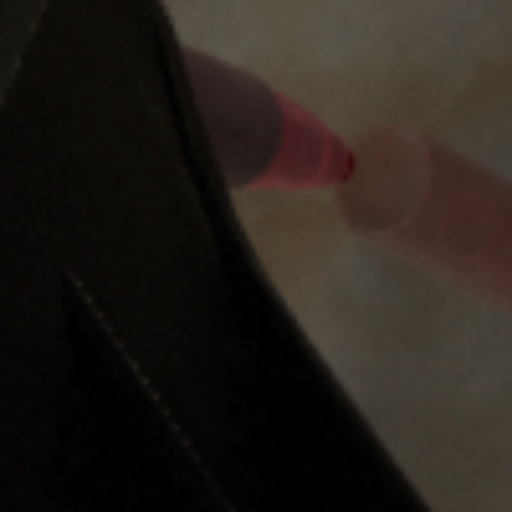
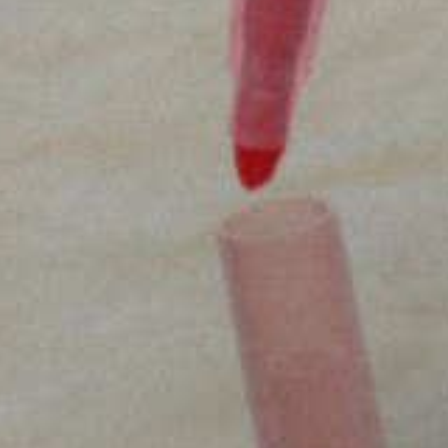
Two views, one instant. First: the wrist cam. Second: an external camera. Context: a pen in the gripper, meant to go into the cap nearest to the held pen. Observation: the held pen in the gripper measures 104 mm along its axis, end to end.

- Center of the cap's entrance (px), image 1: (381, 178)
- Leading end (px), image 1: (344, 166)
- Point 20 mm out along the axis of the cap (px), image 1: (258, 111)
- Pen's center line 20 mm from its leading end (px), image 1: (258, 139)
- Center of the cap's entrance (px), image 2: (275, 217)
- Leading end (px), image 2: (251, 189)
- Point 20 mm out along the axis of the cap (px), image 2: (238, 32)
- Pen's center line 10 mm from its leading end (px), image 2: (264, 98)
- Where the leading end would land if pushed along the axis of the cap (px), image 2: (257, 223)
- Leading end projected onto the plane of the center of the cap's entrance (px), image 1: (365, 177)

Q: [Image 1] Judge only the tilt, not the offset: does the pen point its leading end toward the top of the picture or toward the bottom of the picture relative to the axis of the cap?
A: Up

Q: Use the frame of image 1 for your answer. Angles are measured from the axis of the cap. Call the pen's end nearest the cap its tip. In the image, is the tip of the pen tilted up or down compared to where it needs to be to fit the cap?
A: up

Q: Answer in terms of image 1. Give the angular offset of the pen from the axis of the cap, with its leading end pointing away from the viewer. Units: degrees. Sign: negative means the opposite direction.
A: 18

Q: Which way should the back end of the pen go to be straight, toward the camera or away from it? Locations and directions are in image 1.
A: Away from the camera, by 18°.

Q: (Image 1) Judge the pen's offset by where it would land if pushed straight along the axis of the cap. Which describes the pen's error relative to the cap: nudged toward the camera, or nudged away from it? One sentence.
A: It's nudged away from the camera.

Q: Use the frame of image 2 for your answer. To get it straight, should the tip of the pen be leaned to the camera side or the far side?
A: Lean it 4° to the camera side.

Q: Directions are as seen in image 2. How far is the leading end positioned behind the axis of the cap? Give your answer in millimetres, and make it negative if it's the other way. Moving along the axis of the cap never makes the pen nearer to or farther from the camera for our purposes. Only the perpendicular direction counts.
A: -0.8
